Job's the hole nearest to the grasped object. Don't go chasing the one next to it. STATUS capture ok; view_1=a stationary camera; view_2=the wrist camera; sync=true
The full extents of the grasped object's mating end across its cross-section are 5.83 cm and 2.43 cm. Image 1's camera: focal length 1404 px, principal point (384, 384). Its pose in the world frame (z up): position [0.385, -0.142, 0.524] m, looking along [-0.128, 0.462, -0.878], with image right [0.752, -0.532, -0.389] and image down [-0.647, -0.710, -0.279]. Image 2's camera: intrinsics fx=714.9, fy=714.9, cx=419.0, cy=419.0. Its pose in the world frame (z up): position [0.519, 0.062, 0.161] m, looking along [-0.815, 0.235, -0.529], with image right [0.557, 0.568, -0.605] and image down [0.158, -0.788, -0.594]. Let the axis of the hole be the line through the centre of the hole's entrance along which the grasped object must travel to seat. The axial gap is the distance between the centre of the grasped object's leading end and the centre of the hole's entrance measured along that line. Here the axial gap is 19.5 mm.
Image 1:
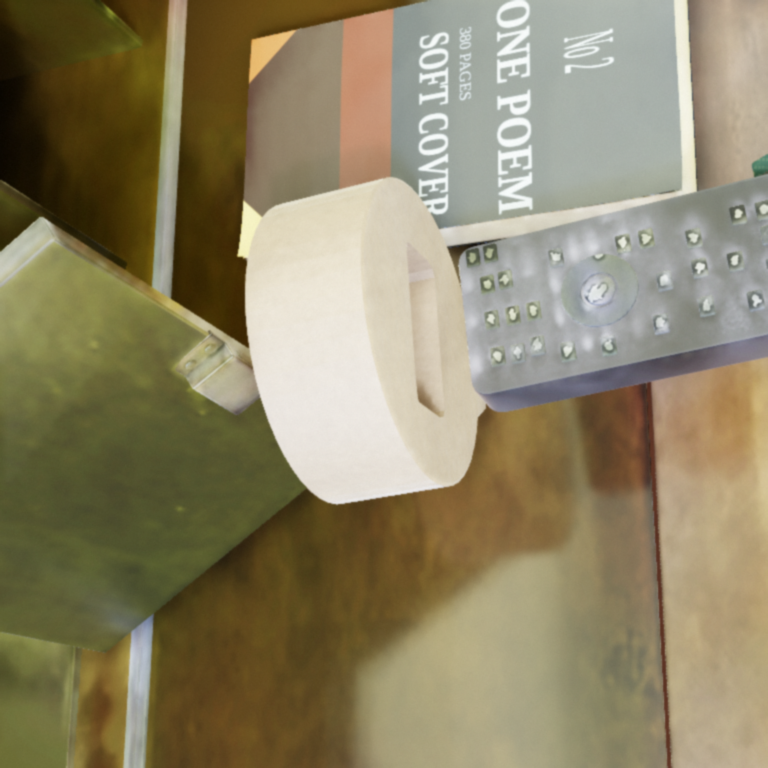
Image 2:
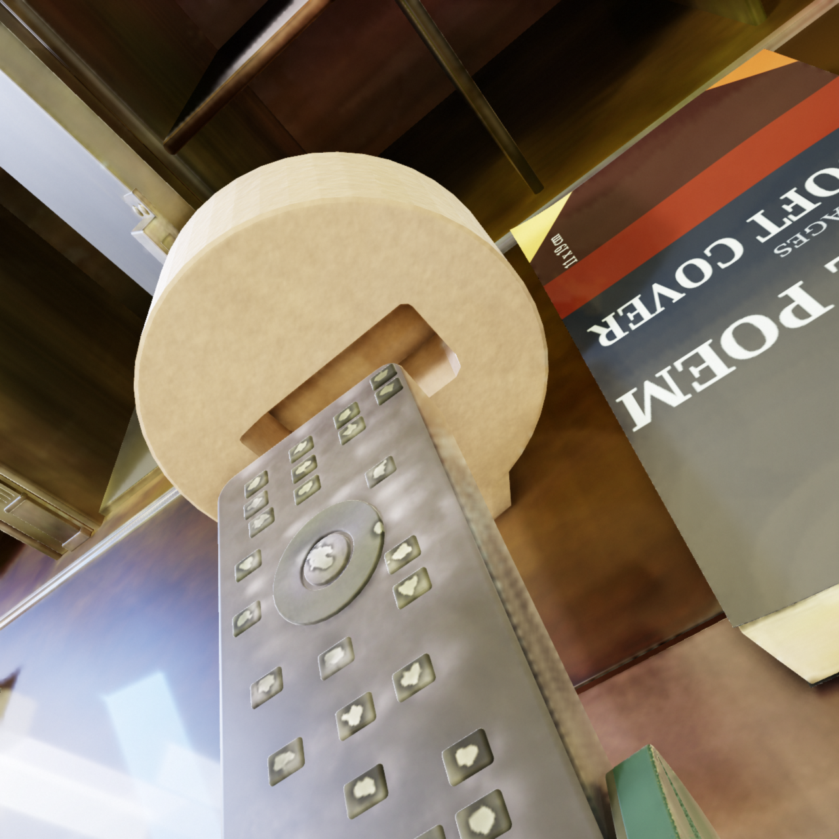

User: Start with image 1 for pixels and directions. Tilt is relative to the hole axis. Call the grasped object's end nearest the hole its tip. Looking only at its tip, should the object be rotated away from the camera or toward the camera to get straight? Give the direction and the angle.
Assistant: Away from the camera, 3°

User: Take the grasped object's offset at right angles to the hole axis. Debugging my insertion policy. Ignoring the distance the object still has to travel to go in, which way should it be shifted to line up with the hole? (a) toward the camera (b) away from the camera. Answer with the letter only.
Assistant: b

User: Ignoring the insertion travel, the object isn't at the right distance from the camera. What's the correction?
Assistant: Move it farther from the camera.

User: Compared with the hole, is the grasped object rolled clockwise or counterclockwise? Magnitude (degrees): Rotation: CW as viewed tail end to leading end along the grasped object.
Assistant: clockwise, 3°

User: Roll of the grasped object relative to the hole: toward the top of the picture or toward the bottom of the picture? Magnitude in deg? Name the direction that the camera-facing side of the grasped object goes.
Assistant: up, 3°

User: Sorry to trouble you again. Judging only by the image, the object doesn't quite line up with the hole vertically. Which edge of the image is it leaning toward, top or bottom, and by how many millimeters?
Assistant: Bottom, 4.4 mm
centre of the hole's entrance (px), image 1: (425, 331)
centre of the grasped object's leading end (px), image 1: (473, 333)
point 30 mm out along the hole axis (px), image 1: (502, 315)
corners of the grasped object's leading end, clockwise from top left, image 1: (456, 254), (474, 279), (490, 412), (471, 392)
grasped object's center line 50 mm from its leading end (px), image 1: (609, 302)
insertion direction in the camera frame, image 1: [-0.92, 0.18, 0.35]
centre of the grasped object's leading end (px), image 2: (330, 447)
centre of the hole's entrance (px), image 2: (351, 402)
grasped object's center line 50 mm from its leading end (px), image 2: (363, 590)
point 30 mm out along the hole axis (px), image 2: (363, 466)
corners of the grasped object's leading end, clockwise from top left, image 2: (221, 483), (388, 358), (437, 413), (279, 527)
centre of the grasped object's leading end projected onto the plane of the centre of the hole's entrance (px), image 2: (325, 407)
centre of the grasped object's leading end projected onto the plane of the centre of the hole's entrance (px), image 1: (422, 343)

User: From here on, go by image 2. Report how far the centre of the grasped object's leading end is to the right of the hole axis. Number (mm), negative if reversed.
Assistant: -7.5

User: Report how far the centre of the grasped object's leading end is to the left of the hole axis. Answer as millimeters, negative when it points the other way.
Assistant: 7.5
